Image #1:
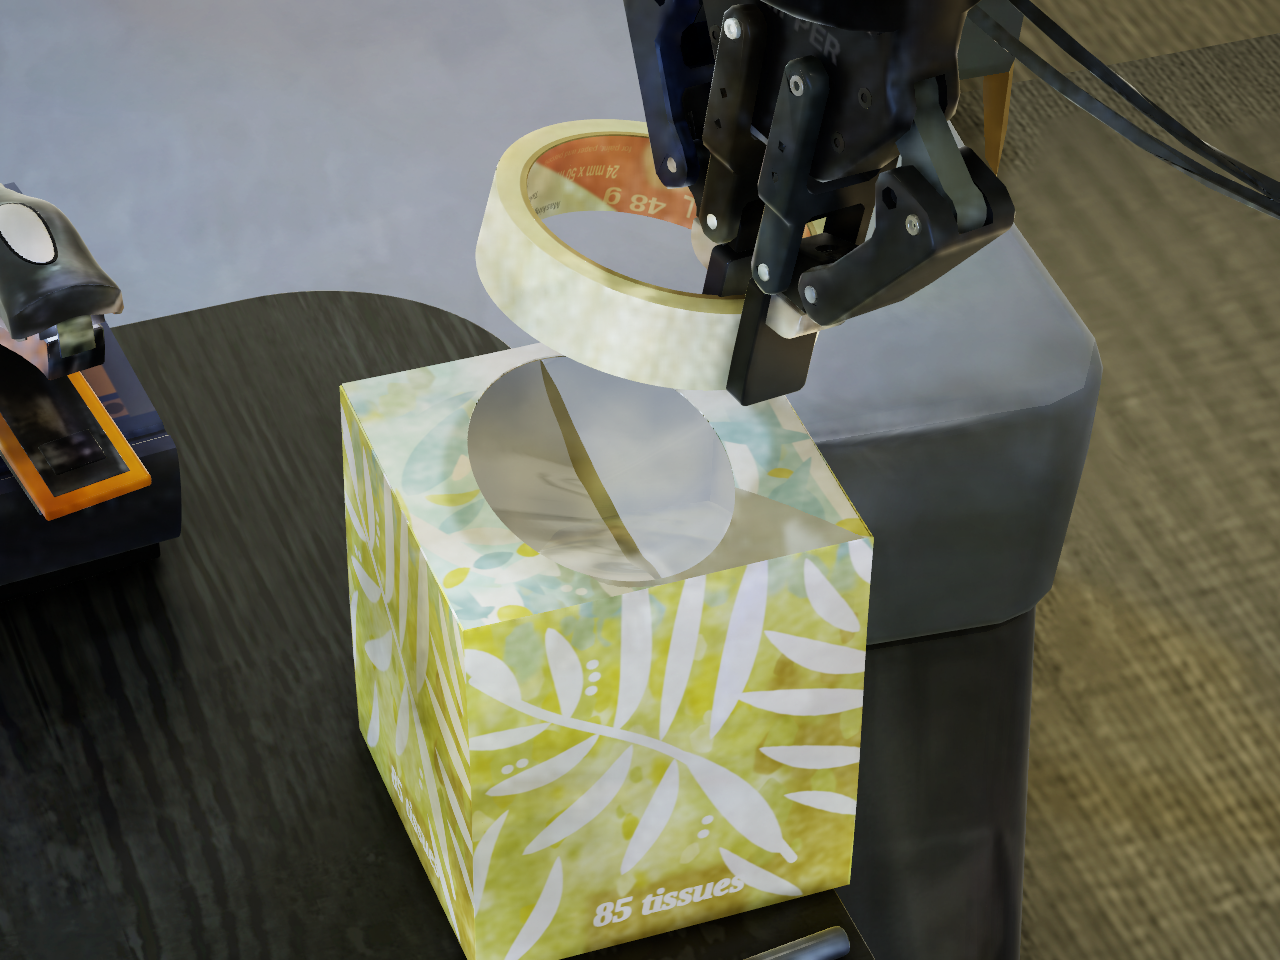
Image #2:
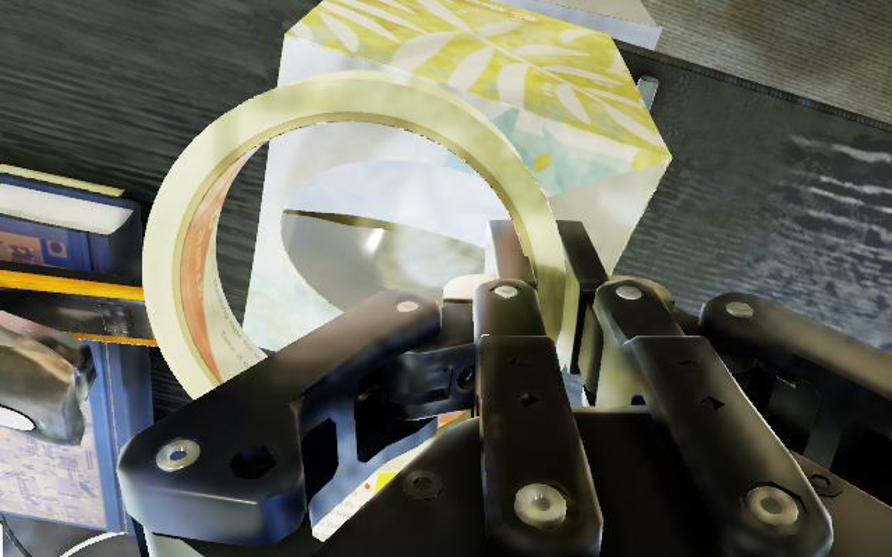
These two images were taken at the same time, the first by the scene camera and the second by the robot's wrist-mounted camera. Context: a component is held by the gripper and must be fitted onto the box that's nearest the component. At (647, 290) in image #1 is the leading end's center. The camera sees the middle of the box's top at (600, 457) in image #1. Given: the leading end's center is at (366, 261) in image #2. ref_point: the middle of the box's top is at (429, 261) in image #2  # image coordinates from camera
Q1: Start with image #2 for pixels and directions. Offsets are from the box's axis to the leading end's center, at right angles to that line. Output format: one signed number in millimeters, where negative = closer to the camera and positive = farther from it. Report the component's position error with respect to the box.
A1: -20.4

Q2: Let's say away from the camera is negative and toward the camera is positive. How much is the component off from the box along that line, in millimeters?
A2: +20.4 mm

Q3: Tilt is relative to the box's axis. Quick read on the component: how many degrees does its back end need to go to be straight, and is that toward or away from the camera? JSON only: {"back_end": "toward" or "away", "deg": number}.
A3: {"back_end": "away", "deg": 15}

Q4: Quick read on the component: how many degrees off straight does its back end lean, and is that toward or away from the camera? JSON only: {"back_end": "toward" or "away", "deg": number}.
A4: {"back_end": "toward", "deg": 15}

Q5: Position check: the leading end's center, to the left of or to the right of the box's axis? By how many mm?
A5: 17.3 mm left

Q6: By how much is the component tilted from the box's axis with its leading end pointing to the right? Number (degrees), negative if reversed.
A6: -1
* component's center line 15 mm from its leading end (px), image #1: (661, 243)
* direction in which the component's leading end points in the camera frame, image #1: [-0.24, 0.80, 0.55]
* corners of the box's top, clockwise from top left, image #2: (283, 35), (673, 159), (533, 422), (237, 342)
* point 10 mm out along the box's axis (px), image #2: (426, 279)
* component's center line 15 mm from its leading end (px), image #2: (359, 282)
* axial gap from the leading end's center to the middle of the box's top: 38.0 mm
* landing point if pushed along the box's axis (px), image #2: (388, 193)
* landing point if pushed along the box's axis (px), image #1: (647, 403)
